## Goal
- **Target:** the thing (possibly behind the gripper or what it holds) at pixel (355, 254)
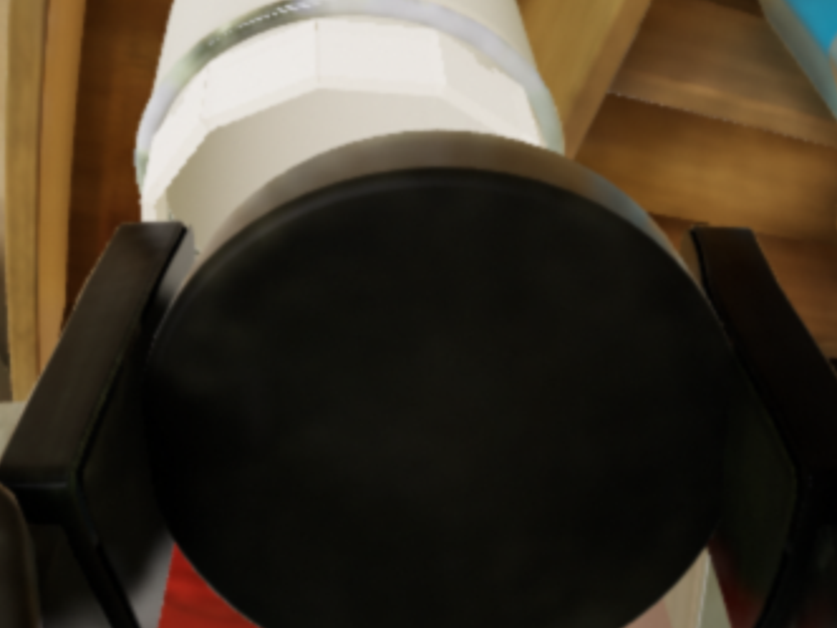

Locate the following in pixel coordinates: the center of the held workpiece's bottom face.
(439, 393)
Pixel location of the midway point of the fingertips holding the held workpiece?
(437, 293)
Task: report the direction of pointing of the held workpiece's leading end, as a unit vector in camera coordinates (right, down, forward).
[-0.05, -0.29, 0.96]
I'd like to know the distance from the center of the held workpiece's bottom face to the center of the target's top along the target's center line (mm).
17.0
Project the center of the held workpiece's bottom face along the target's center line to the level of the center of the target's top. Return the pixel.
(421, 263)
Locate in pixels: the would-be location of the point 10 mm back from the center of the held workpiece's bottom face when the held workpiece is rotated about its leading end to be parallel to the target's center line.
(452, 485)
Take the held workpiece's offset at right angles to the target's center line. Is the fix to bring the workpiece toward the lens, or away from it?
Toward the lens, 2.3 mm.
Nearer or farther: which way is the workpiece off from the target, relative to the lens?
Farther
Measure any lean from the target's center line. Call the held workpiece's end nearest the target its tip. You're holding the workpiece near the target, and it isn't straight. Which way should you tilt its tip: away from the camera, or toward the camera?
toward
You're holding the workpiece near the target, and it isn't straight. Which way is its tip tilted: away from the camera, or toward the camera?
away
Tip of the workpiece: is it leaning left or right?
Right.
